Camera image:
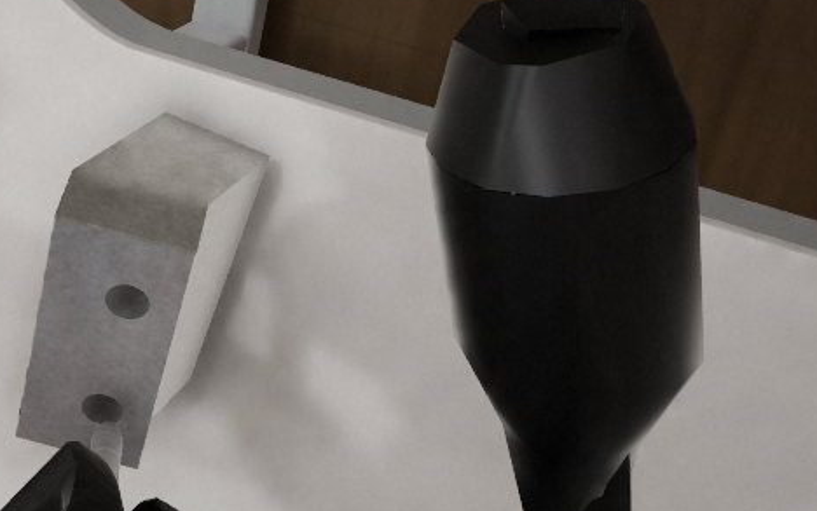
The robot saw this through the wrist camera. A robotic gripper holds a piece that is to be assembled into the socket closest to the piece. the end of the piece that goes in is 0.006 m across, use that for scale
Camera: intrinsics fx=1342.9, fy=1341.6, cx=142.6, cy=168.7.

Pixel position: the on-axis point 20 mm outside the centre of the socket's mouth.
[79, 487]
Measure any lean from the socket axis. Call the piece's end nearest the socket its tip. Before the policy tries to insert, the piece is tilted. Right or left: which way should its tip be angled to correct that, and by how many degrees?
Right, 5 degrees
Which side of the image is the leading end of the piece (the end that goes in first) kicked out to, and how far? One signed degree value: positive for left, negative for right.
5°
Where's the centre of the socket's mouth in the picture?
[101, 409]
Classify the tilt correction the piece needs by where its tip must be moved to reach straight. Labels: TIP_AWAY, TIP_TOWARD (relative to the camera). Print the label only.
TIP_TOWARD
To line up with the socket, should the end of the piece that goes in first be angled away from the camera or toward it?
toward
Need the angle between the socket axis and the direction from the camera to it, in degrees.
48°
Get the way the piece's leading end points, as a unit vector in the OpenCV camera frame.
[0.06, -0.48, 0.88]
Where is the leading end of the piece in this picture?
[109, 425]
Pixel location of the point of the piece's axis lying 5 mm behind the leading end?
[106, 442]
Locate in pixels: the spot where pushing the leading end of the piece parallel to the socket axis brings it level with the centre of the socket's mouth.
[112, 412]
